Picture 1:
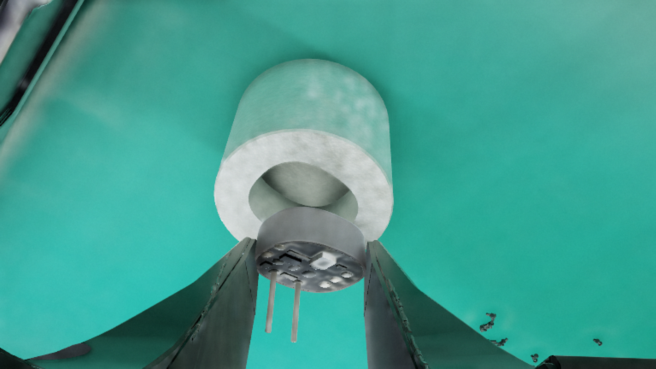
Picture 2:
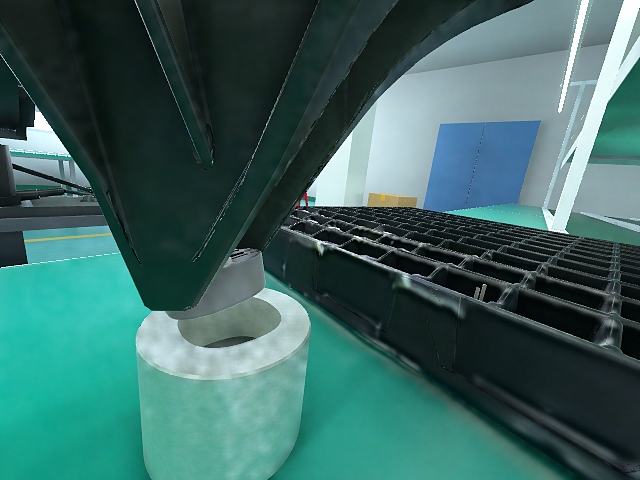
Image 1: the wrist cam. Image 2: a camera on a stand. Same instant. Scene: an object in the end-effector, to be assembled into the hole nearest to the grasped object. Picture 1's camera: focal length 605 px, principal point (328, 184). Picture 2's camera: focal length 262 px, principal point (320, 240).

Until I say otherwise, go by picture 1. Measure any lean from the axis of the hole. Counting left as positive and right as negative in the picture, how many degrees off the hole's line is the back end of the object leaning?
-2°
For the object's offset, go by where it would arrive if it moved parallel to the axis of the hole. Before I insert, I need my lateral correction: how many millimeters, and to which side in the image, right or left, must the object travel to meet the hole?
3.0 mm, left
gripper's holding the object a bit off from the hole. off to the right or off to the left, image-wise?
to the right
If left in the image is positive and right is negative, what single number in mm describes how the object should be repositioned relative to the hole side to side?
+3.0 mm
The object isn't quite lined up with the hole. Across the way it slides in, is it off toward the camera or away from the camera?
away
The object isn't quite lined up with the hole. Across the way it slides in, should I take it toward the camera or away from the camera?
toward
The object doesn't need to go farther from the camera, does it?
No, it doesn't.
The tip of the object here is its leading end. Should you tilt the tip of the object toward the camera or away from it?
away
